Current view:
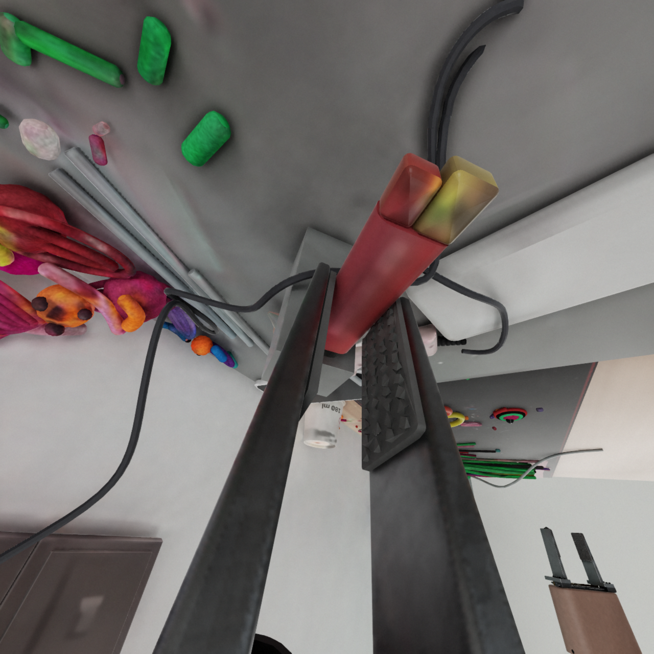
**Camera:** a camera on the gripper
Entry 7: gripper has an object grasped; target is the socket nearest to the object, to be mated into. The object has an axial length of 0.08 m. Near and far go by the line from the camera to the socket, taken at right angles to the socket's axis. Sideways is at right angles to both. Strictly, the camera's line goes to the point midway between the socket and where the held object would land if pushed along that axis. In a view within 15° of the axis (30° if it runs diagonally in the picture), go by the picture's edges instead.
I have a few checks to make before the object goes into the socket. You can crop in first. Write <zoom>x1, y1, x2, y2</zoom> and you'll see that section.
<zoom>240, 200, 460, 420</zoom>
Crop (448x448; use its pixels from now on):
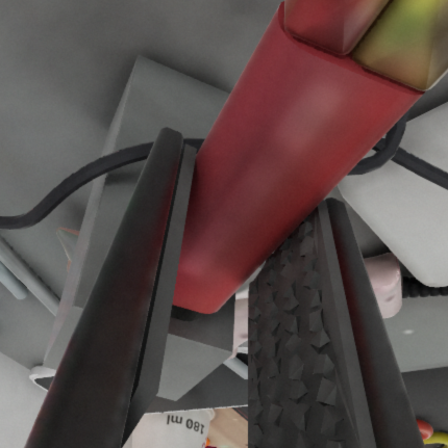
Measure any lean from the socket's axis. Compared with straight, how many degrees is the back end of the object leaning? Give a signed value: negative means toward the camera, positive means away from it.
-3.4°
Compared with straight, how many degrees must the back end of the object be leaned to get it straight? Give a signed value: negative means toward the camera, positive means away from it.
+3.4°
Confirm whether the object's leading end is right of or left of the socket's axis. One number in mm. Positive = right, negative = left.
3
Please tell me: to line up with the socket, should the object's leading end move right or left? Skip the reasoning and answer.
left
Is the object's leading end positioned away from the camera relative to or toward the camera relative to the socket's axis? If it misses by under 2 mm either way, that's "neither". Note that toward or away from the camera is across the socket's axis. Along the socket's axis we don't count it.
neither
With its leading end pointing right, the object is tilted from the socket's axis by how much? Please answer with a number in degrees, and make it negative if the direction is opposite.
1.2
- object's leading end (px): (177, 286)
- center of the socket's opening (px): (158, 286)
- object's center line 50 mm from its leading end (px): (292, 131)
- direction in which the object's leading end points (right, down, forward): [-0.33, 0.49, 0.80]
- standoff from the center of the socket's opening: 5 mm
